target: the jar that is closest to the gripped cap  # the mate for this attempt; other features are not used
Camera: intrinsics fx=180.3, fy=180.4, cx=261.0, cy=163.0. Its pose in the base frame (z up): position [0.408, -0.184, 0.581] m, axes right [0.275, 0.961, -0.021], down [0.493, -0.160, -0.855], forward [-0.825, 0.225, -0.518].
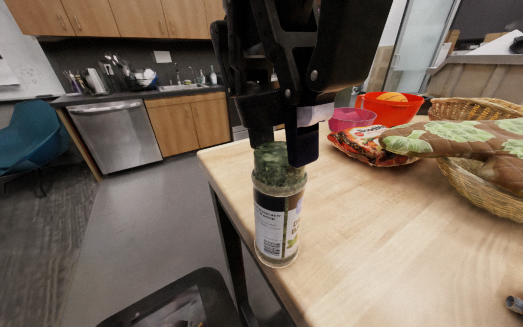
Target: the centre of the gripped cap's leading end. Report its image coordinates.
(275, 115)

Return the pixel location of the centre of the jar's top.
(279, 151)

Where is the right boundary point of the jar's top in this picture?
(306, 152)

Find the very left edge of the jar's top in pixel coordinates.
(253, 151)

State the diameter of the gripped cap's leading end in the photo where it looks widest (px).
71

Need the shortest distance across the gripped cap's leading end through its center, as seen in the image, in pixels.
18

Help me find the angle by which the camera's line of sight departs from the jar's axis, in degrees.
62

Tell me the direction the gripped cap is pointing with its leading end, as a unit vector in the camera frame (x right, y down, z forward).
[0.26, 0.85, 0.46]

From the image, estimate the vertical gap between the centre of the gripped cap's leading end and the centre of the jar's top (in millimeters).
28

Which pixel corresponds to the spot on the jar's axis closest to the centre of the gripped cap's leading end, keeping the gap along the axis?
(281, 116)

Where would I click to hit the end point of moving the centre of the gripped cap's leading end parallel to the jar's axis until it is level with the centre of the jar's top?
(274, 150)

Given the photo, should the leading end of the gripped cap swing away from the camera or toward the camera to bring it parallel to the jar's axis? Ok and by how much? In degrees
1 degree away

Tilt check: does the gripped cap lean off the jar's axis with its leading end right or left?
Right

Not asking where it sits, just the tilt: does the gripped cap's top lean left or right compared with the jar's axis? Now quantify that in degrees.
14 degrees left

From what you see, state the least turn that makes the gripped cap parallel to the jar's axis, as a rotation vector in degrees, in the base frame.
[-13, 6, 0]

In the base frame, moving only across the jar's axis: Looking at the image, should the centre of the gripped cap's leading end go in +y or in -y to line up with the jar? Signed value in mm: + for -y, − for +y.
-3

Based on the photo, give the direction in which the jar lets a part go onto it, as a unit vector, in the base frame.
[0.00, 0.00, -1.00]

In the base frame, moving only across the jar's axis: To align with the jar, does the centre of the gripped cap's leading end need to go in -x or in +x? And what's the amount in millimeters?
4 mm +x

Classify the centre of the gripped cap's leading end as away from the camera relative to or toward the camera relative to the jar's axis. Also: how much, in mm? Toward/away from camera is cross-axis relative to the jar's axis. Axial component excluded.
2 mm away

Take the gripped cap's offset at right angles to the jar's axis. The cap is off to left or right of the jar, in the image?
Left

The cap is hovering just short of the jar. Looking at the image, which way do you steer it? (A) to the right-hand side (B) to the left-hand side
A

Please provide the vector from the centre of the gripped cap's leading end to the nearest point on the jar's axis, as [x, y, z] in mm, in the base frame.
[3.6, 2.8, 0.0]
